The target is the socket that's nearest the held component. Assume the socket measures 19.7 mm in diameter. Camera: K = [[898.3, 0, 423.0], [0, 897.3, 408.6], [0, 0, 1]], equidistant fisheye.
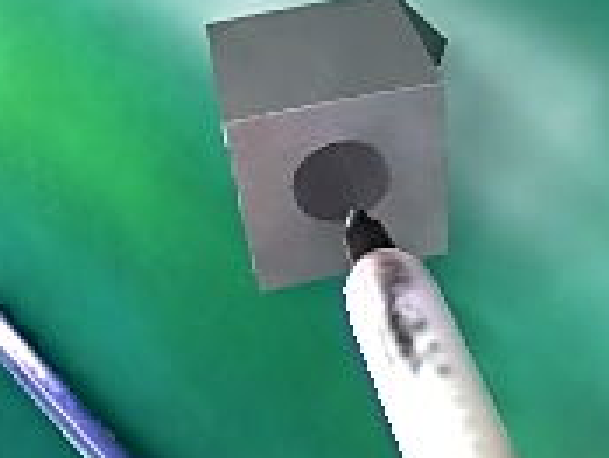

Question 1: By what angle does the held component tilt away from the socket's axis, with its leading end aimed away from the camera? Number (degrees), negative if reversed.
-5.8
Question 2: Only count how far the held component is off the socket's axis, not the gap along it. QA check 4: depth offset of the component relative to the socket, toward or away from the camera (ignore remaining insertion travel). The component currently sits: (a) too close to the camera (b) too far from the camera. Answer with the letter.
b
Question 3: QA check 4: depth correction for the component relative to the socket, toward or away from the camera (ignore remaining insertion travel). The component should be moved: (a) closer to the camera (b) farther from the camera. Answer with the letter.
a
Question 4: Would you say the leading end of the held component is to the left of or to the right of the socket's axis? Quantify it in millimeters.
0.6 mm right
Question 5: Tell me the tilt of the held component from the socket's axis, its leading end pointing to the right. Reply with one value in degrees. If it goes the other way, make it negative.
-3.5
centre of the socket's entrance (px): (342, 182)
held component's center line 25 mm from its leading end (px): (395, 305)
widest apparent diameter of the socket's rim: 101 px
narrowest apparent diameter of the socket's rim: 79 px
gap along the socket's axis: 6.6 mm
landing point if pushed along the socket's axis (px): (348, 191)
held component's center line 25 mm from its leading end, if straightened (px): (384, 299)
